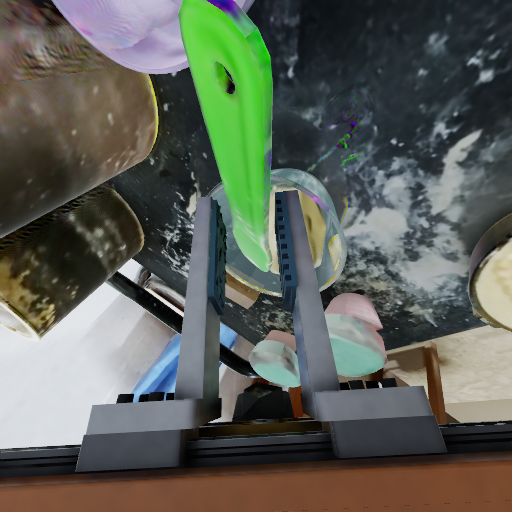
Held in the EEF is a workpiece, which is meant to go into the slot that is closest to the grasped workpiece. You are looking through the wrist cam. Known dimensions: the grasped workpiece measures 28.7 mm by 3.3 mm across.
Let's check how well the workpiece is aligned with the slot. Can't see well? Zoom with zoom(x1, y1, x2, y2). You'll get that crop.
zoom(130, 170, 310, 350)
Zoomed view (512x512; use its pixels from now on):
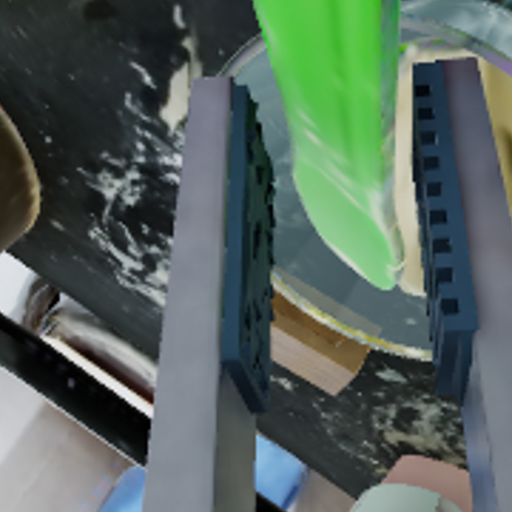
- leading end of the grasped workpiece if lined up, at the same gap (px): [311, 265]
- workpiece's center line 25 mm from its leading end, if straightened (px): [370, 230]
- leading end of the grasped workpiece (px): [354, 262]
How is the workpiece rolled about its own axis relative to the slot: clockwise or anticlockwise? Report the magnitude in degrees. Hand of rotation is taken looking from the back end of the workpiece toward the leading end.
12.4° clockwise
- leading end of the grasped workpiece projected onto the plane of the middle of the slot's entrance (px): [333, 306]
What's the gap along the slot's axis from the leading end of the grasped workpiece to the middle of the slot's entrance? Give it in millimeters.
Unclear when looking along the axis: roughly 32 to 56 mm. A look from the side would settle it.
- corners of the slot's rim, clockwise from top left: [260, 272], [351, 325], [338, 347], [246, 293]
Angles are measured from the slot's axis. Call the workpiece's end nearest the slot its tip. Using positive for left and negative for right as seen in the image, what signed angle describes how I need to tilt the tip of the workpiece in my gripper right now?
9.9°
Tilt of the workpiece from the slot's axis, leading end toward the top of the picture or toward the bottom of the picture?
up
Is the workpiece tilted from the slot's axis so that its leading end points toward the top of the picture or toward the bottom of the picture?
up
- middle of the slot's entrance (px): [299, 309]
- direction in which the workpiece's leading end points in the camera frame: [0.03, 0.27, 0.96]
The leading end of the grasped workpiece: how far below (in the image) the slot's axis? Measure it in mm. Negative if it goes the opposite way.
-1
